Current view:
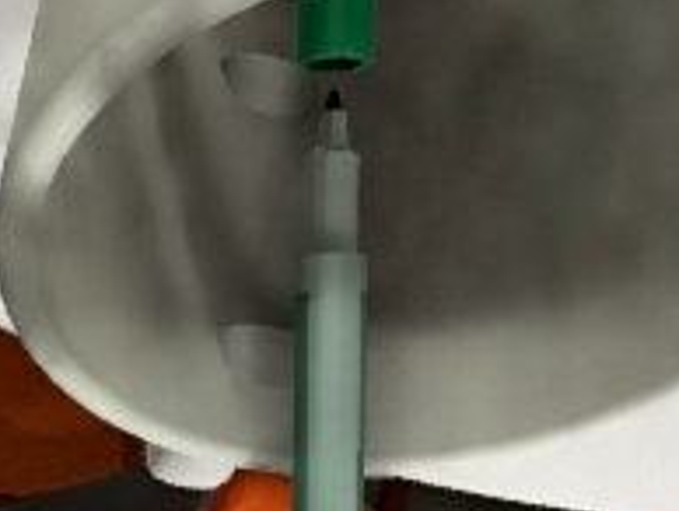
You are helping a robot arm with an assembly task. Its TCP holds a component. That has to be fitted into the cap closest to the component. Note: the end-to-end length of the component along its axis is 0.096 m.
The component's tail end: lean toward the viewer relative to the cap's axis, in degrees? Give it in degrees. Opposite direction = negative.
0
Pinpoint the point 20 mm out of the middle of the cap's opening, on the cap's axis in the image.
[331, 223]
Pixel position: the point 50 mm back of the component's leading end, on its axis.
[328, 465]
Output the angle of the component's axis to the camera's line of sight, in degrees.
78 degrees
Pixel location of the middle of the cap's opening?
[334, 64]
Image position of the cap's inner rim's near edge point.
[335, 57]
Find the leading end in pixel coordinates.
[333, 88]
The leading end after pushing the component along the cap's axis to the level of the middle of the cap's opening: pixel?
[334, 67]
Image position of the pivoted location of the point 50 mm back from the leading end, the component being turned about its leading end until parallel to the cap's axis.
[325, 465]
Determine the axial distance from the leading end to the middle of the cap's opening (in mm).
2.6 mm
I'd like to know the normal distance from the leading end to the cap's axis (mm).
1.7 mm
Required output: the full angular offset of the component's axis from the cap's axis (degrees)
0 degrees
